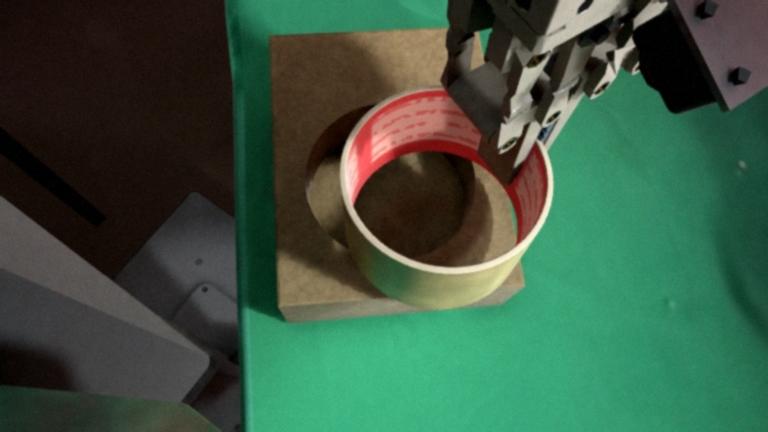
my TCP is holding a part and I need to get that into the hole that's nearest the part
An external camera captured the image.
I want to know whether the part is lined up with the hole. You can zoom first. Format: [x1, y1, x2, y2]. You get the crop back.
[250, 2, 680, 432]
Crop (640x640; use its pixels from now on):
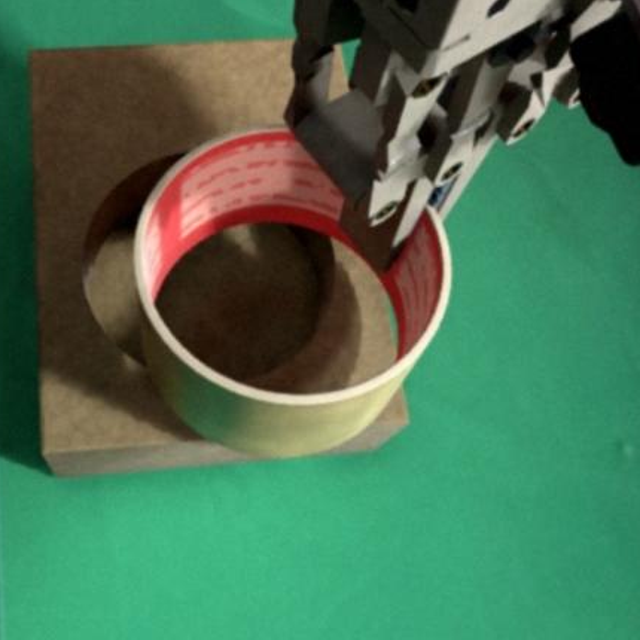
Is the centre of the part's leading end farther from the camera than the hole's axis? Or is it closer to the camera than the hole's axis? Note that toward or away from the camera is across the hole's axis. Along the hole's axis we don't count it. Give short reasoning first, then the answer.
Lower end at (273, 329), hole at (209, 261)
Gap along the axis ≈ 11.1 mm
Pushed straight in, it lands at (269, 340)
Its miss has a component of 60.5 px closer to the camera
Scale that way ≈ 2.86 px/mm
Offset = 60.5 / 2.86 = 21.2 mm
Final answer: closer
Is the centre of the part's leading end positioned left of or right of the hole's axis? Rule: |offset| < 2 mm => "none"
right
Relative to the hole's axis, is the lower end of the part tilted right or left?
right
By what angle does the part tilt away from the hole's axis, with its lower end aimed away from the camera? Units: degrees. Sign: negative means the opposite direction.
-4
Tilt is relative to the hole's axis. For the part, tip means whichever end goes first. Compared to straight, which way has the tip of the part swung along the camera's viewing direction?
Toward the camera
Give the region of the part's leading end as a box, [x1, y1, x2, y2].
[142, 215, 404, 458]
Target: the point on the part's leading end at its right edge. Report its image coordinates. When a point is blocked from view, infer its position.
(404, 361)
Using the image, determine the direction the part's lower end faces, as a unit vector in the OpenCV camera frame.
[-0.02, 0.41, 0.91]
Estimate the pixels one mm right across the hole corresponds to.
3.0
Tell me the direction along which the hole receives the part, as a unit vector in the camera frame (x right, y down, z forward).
[-0.05, 0.34, 0.94]
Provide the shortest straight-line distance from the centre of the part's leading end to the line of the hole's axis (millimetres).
33.0
